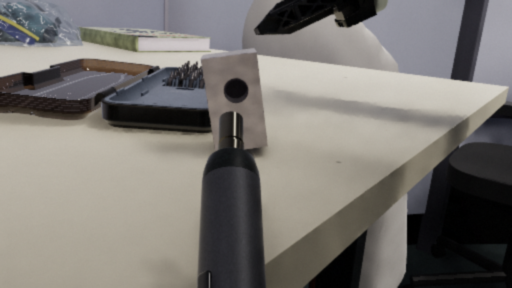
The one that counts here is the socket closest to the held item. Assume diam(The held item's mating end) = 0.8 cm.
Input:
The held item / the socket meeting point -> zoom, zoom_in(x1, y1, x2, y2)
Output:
zoom_in(110, 10, 330, 230)
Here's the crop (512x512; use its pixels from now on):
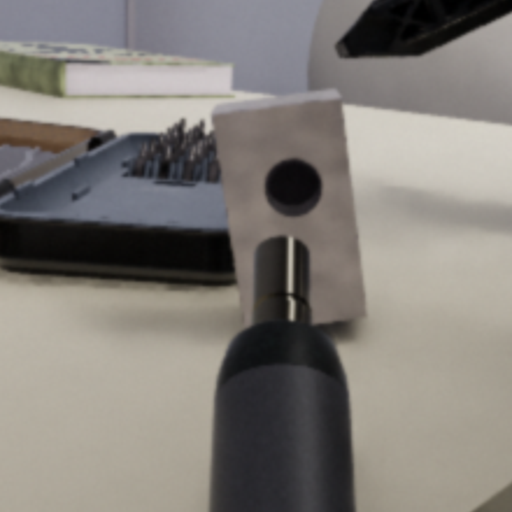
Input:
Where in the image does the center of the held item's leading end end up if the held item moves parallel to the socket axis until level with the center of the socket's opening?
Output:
(278, 152)
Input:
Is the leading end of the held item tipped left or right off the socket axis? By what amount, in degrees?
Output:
Right, 1 degree
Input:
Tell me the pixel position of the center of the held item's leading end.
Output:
(281, 253)
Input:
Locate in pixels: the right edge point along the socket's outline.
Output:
(322, 187)
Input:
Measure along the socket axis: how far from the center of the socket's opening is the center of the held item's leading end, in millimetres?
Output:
Can't tell exactly when looking along the axis: about 94 to 119 mm. A look from the side would help.
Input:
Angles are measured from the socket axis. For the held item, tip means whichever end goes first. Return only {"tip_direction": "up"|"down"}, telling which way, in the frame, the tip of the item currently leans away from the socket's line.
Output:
{"tip_direction": "up"}
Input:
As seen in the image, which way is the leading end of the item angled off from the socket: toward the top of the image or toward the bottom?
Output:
top
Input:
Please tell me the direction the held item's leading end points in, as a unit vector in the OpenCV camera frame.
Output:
[-0.04, -0.77, 0.64]
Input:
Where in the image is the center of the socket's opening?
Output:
(293, 188)
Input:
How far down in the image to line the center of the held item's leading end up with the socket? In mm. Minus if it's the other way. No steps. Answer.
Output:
8.3
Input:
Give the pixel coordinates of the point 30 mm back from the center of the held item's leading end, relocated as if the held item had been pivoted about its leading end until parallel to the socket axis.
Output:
(284, 317)
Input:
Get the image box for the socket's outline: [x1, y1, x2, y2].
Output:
[264, 158, 322, 216]
